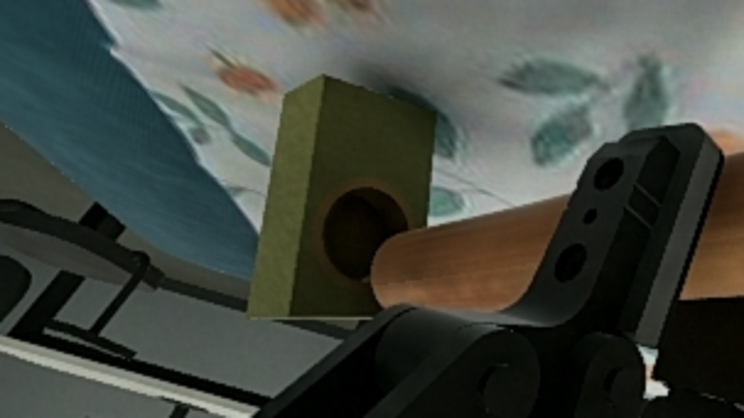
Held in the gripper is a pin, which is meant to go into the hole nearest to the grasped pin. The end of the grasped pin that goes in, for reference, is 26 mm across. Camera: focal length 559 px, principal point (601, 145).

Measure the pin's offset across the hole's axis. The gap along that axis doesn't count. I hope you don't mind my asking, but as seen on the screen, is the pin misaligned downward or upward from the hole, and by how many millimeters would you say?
Downward, 14.1 mm

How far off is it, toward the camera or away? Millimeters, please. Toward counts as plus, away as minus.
-6.1 mm

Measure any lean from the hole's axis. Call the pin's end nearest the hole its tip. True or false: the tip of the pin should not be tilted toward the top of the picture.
False

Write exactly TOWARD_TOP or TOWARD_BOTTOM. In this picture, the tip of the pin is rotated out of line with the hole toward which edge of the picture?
TOWARD_BOTTOM

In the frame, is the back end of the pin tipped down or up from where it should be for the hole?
up

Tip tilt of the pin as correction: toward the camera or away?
As correction, the tip should be tilted 4° toward the camera.
